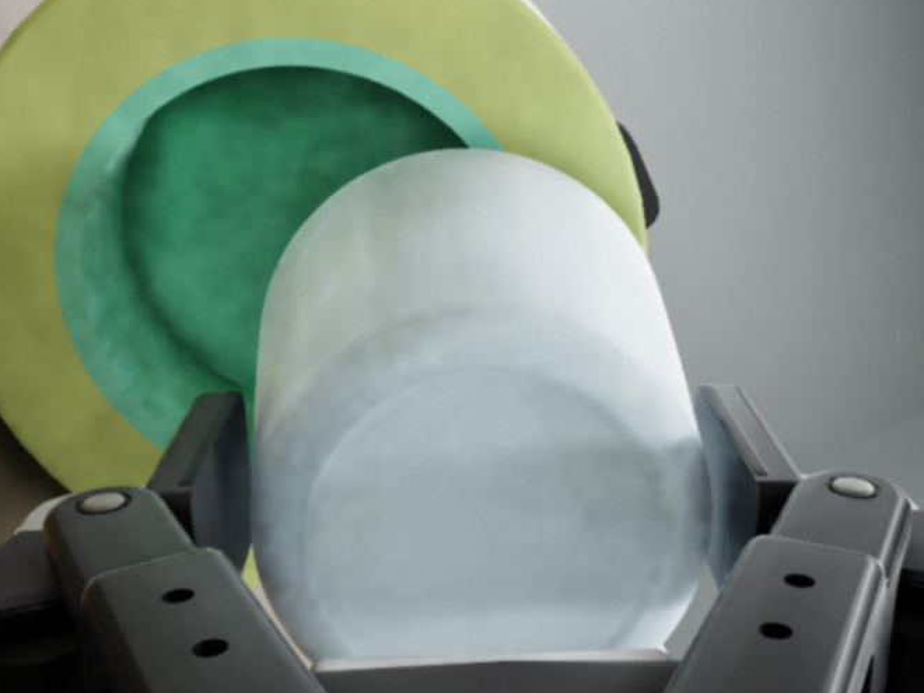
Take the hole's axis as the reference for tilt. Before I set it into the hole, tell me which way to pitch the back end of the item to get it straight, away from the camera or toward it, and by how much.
Away from the camera by 7°

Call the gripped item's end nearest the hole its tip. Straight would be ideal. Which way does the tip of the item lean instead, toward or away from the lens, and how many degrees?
Away from the lens, 7°

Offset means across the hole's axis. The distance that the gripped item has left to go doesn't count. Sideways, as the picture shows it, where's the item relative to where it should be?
Too far right

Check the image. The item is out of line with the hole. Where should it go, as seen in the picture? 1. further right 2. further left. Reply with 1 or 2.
2

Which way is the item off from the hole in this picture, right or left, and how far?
Right, 30 mm

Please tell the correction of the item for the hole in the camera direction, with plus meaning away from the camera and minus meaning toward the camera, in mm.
-10 mm

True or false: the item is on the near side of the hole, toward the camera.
False
